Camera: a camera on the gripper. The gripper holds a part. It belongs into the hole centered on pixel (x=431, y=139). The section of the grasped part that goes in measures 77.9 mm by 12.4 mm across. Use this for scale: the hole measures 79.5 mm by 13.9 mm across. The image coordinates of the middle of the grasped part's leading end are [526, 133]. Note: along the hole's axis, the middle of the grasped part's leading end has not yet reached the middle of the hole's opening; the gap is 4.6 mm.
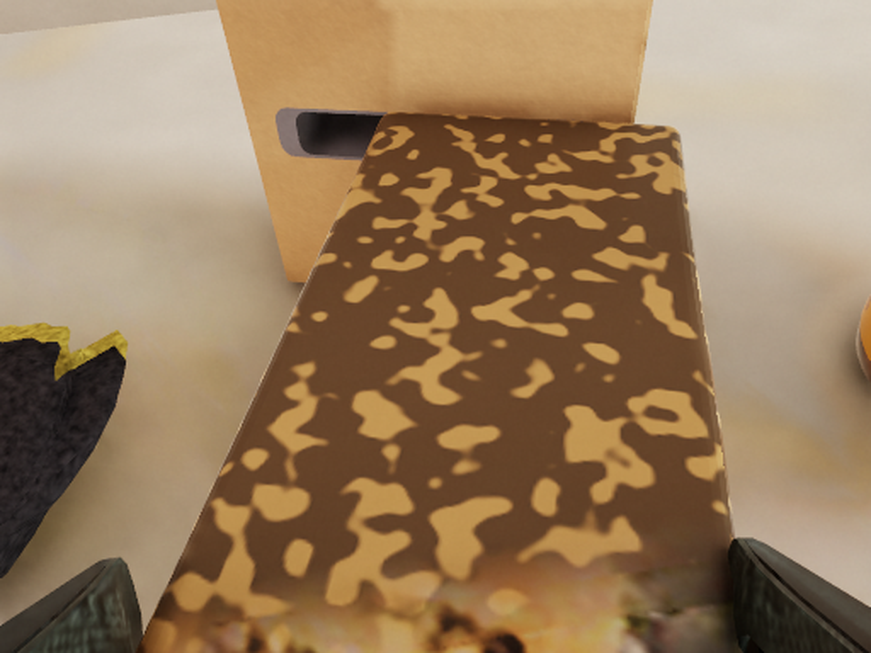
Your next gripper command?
Move the part 25 mm left and 13 mm to the far side. Then guide it straight in.
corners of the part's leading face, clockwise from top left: [384, 108], [679, 123], [671, 160], [388, 143]
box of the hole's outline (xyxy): [292, 111, 576, 169]
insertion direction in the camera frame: [0.19, -0.69, 0.70]
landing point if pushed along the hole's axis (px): [528, 125]
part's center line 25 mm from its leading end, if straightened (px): [516, 186]
